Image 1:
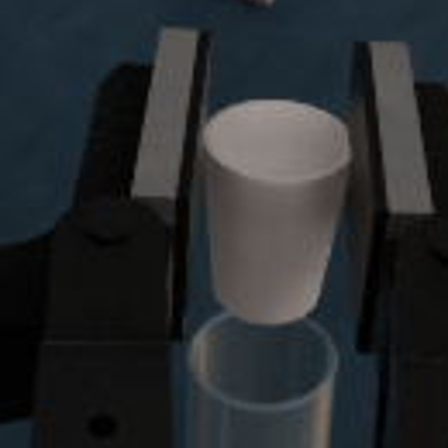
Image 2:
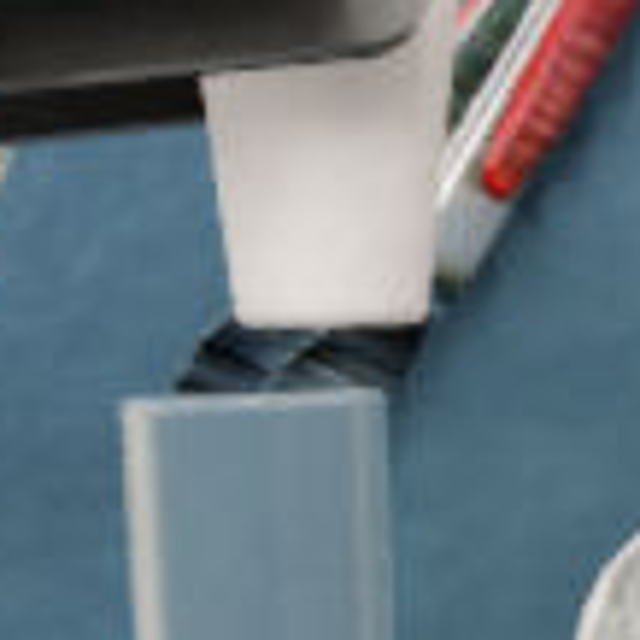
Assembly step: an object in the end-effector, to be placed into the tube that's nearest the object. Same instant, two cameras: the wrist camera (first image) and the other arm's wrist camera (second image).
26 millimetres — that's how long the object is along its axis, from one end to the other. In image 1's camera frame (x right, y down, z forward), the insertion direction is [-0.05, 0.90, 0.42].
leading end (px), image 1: (265, 292)
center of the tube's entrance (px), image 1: (262, 352)
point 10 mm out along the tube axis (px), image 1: (266, 296)
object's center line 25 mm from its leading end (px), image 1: (278, 144)
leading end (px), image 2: (332, 324)
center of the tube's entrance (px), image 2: (252, 394)
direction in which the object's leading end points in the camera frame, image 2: [0.02, 0.98, 0.20]
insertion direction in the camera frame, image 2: [0.04, 0.98, 0.17]
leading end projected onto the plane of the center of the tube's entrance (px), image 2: (335, 390)
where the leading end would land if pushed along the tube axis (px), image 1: (264, 321)

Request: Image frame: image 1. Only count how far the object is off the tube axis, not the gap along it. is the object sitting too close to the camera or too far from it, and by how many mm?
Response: too far from the camera, 6.6 mm

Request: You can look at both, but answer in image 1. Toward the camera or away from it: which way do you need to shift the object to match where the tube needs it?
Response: Toward

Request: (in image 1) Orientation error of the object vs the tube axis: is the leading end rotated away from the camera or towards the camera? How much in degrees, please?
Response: towards, 1.1 degrees
